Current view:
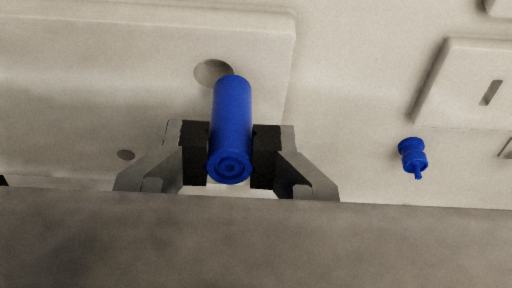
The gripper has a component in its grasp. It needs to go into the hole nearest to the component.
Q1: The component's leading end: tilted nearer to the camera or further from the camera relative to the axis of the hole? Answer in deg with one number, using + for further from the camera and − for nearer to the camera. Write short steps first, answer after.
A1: If it were straight, the component would be seen about 45° from end-on
It's seen about 32° from end-on
Its tail end leans 45 - 32 = 13° nearer to the camera, so its leading end points further from the camera
=> 13
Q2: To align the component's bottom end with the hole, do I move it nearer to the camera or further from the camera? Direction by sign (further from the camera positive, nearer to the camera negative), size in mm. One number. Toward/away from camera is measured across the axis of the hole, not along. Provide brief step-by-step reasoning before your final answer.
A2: Leading end at [232, 90], hole at [213, 74]
Gap along the axis ≈ 4.8 mm
Pushed straight in, it lands at [232, 82]
Its miss has a component of 6.4 px further from the camera
Scale that way ≈ 1.73 px/mm
Offset = 6.4 / 1.73 = 3.7 mm
=> -3.7
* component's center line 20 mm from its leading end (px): [231, 118]
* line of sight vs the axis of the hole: 44 deg
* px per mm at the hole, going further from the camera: 1.8
